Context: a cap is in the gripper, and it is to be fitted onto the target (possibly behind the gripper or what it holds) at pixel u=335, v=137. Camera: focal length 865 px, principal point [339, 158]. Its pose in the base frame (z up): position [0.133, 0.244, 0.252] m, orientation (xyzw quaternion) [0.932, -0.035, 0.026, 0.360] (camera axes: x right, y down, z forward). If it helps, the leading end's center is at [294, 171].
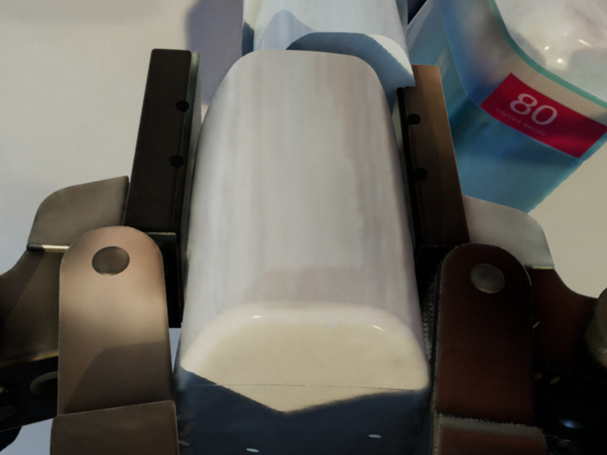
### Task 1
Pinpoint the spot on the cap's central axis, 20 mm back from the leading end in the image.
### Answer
[296, 272]
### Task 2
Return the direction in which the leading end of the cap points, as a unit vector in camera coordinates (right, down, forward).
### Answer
[-0.05, -0.67, 0.74]
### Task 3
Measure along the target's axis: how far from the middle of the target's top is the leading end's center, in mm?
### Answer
8 mm
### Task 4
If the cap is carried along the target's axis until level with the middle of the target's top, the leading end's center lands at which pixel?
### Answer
[293, 137]
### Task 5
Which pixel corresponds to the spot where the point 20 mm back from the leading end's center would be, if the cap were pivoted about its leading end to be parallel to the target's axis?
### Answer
[300, 272]
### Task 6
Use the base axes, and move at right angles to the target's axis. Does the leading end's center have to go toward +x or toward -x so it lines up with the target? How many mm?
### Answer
7 mm +x
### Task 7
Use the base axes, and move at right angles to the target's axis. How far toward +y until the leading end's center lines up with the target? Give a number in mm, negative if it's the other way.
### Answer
-1
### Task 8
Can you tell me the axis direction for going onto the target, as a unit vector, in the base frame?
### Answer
[0.00, 0.00, -1.00]
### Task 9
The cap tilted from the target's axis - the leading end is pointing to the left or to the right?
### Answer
Right
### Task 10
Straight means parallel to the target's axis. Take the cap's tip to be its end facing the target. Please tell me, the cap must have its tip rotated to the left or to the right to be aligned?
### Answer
To the left.
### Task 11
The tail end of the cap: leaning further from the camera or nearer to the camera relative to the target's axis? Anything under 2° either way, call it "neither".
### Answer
neither
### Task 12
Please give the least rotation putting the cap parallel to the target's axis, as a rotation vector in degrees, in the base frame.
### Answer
[0, 2, 0]
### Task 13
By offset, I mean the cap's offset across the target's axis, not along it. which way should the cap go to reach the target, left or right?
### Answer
right
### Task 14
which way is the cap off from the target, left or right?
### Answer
left
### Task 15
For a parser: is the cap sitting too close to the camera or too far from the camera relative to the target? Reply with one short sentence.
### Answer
It is too close to the camera.
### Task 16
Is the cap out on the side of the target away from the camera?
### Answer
No
